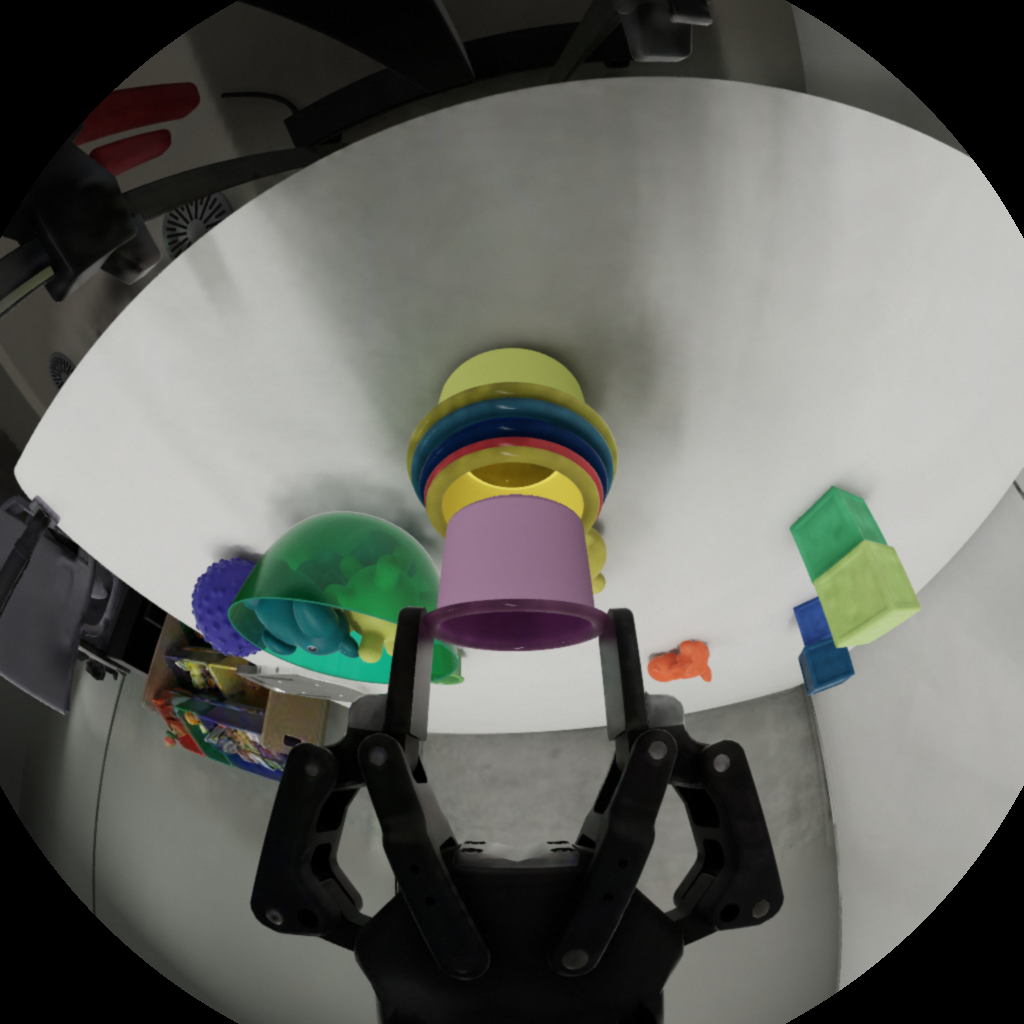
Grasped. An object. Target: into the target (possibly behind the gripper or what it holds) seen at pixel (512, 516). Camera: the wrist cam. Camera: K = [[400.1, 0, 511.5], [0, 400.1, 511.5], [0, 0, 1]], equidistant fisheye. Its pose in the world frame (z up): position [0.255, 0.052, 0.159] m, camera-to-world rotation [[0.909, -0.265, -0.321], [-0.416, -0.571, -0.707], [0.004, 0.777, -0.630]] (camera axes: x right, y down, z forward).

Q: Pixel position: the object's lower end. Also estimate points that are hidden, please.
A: (515, 527)
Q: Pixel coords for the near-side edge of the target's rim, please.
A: (512, 463)
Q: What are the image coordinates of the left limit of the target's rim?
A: (440, 516)
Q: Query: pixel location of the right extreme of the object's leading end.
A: (579, 526)
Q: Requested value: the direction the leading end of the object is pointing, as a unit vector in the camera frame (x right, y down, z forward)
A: [0.00, -0.86, 0.51]
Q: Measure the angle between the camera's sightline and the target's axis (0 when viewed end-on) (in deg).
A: 52 deg
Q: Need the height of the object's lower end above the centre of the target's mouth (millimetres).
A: 8.6 mm
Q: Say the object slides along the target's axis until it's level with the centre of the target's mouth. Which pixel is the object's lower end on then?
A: (514, 508)
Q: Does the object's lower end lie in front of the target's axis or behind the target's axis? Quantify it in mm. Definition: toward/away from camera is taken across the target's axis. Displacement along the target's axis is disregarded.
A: In front, 4.3 mm
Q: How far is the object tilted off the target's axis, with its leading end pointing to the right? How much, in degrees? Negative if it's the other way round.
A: 0
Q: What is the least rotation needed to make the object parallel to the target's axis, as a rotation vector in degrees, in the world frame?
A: [-7, 3, 0]
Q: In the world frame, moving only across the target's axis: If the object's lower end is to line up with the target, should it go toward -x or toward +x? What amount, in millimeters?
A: -x, 2.5 mm
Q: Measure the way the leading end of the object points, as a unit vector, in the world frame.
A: [0.06, 0.13, -0.99]
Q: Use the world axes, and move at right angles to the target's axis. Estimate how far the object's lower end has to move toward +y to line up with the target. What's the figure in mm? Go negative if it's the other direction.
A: -3.6
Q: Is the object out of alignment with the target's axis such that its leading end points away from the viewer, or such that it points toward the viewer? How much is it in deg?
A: Toward, 8 deg
